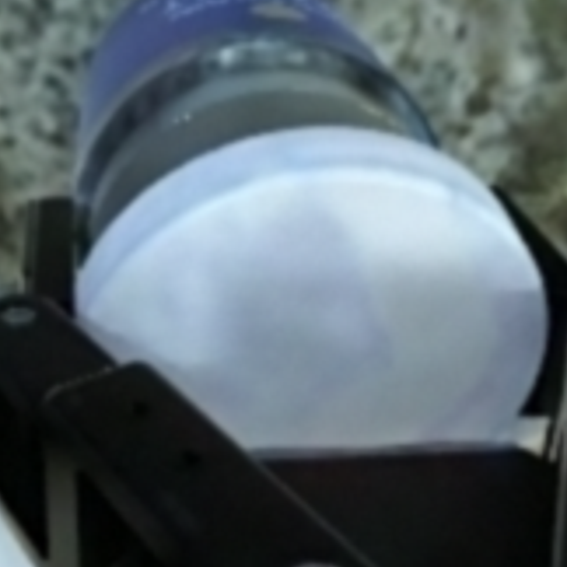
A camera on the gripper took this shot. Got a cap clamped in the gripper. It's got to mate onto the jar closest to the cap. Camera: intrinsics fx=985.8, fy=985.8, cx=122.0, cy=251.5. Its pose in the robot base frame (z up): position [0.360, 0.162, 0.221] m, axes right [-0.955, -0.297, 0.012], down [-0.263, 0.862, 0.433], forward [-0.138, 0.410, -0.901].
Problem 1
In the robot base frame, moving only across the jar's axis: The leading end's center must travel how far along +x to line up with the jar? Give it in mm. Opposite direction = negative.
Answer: 1.9

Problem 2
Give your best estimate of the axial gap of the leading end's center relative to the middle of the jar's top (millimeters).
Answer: 14.8

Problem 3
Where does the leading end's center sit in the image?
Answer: x=292, y=328

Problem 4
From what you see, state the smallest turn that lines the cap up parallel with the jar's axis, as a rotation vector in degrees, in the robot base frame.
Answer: [8, 5, 0]

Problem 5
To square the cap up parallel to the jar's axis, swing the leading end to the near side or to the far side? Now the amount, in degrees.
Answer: 9° to the far side

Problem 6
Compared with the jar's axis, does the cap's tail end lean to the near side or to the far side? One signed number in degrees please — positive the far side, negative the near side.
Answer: 9

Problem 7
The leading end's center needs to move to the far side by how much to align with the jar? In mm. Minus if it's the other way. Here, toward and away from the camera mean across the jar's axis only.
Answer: -2.9

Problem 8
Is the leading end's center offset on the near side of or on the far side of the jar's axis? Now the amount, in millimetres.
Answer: 2.9 mm to the far side

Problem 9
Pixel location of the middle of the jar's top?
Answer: x=271, y=266

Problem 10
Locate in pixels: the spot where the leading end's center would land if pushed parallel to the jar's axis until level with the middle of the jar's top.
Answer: x=276, y=281

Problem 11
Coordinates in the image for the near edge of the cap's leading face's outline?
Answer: x=228, y=138

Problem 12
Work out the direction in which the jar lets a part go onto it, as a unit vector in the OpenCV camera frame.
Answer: [-0.01, -0.43, 0.90]

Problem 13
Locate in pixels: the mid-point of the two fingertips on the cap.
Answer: x=253, y=231

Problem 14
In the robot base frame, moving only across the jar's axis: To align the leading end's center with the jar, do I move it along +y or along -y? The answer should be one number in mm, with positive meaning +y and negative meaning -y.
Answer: -2.3

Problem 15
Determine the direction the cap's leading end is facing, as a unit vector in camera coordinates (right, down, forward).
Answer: [-0.05, -0.56, 0.82]

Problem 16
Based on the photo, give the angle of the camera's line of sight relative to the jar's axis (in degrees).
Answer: 28

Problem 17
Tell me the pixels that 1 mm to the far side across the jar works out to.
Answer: 5.6

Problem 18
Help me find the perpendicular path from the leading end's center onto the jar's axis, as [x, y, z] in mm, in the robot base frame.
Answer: [1.9, -2.3, 0.0]

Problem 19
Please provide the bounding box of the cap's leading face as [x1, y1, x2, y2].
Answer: [66, 127, 520, 484]

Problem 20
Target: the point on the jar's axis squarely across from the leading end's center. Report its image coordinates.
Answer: x=286, y=312

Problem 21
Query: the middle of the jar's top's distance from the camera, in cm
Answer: 15.8 cm

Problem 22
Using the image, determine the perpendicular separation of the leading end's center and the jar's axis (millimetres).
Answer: 2.9
